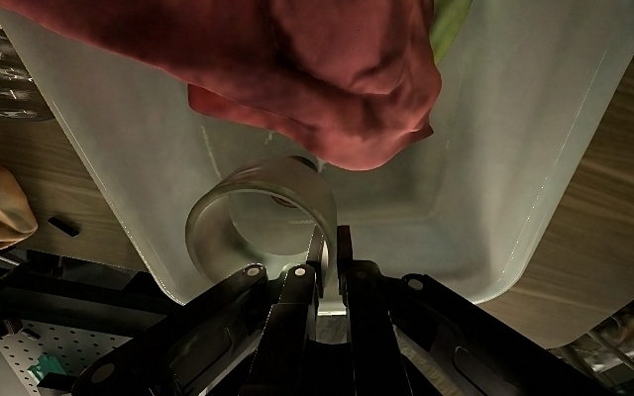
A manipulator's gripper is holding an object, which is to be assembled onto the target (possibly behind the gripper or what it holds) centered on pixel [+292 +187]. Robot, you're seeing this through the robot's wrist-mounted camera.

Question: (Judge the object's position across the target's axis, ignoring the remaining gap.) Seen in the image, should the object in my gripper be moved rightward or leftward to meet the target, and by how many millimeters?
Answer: Rightward, 5.2 mm

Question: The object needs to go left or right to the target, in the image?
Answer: Right

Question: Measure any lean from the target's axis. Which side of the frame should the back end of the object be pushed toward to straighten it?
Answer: Right
